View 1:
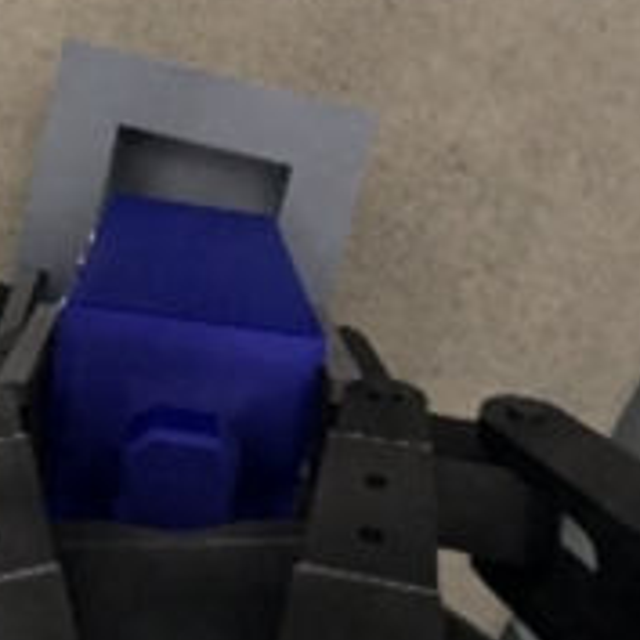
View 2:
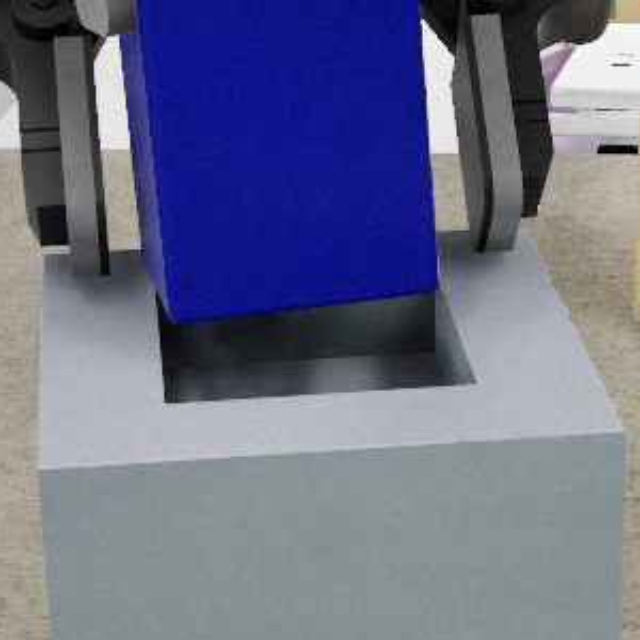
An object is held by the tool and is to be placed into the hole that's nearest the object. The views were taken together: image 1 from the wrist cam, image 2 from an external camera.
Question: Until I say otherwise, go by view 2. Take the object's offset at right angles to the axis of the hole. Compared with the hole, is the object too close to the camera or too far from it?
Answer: Too far
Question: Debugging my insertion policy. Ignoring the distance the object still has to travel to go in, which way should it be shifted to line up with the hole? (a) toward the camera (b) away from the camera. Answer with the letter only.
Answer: a
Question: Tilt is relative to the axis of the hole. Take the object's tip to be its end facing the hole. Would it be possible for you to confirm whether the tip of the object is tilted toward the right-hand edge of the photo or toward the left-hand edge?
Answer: It is tilted toward the right-hand edge.
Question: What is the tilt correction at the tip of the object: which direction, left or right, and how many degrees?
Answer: Left, 3°
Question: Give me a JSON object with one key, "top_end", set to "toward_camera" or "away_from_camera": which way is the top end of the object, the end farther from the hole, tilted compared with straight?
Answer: {"top_end": "away_from_camera"}
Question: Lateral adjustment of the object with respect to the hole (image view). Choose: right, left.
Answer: Right
